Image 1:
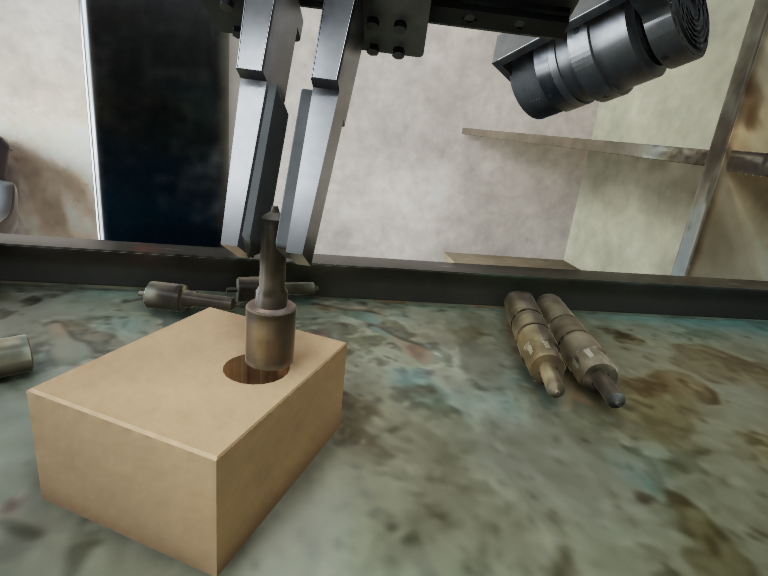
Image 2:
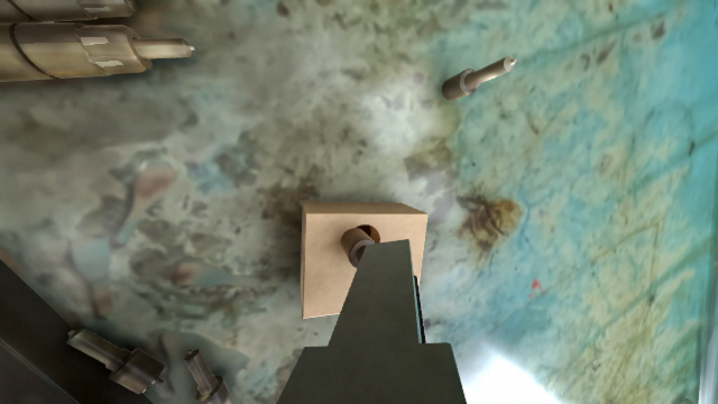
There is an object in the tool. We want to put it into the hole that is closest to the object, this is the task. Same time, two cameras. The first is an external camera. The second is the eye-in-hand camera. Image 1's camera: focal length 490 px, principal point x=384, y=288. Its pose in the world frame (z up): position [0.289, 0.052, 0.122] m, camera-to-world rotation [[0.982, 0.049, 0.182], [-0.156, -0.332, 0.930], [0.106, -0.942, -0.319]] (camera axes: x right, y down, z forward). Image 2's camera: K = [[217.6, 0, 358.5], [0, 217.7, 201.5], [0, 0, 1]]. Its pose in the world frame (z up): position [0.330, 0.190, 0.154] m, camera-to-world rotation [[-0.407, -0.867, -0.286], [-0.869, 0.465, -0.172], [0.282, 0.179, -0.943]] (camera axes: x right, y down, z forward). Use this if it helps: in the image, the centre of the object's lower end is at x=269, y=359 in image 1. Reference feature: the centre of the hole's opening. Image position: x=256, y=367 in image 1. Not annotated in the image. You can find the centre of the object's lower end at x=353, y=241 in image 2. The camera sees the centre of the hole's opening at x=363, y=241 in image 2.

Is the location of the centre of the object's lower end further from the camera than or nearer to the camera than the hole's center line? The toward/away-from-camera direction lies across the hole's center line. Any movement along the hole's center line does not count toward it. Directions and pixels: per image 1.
Further
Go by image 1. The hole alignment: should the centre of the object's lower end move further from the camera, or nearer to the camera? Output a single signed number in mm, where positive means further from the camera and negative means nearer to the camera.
-4
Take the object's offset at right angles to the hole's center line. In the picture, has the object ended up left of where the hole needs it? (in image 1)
No
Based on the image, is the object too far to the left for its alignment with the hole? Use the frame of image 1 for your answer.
No
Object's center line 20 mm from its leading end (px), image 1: x=271, y=295
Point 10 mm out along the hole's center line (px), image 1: x=257, y=335
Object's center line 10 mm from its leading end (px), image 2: x=359, y=248
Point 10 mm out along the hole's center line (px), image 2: x=370, y=249
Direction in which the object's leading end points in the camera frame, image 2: [-0.29, -0.17, 0.94]
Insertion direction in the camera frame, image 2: [-0.28, -0.18, 0.94]
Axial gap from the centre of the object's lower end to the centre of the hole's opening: 0 mm
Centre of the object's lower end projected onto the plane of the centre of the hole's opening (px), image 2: x=353, y=240
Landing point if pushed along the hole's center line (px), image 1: x=269, y=360
